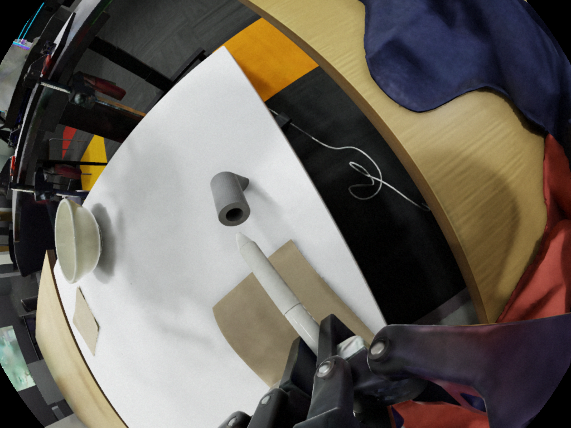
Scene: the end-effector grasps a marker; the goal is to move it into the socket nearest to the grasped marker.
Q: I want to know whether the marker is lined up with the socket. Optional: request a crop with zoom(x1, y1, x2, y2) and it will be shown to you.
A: zoom(150, 170, 300, 320)
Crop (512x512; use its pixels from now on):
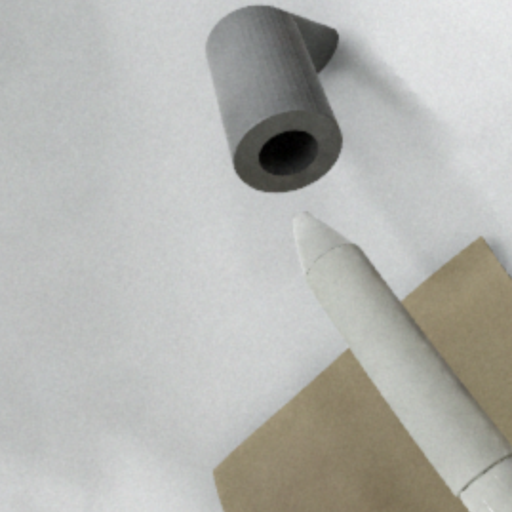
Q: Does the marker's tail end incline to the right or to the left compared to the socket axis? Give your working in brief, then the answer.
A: Leading end at (300, 217)
50 mm back along its center line: (479, 464)
If it were straight, that would be at (404, 493)
The difference has a component of 81.5 px to the right
At about 7.34 px/mm, that's 81.5 / 7.34 = 11.1 mm
Its tail end leans asin(11.1 / 50) = 13° that way, so its leading end points to the left
Final answer: right
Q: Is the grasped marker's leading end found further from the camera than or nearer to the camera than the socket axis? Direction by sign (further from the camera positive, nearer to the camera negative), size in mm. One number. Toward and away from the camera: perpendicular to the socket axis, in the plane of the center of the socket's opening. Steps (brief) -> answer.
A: Leading end at (300, 217), socket at (288, 153)
Gap along the axis ≈ 23.1 mm
Pushed straight in, it lands at (270, 126)
Its miss has a component of 31.7 px nearer to the camera
Scale that way ≈ 3.72 px/mm
Offset = 31.7 / 3.72 = 8.5 mm
Final answer: -8.5
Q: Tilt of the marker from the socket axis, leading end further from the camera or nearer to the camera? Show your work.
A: If it were straight, the marker would be seen about 51° from end-on
It's seen about 58° from end-on
Its tail end leans 58 - 51 = 7° further from the camera, so its leading end points nearer to the camera
Final answer: nearer
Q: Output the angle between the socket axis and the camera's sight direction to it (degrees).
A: 46
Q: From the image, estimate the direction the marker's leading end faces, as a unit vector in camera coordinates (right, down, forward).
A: [-0.58, -0.65, 0.48]
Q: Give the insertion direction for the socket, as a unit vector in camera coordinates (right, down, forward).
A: [-0.39, -0.68, 0.63]
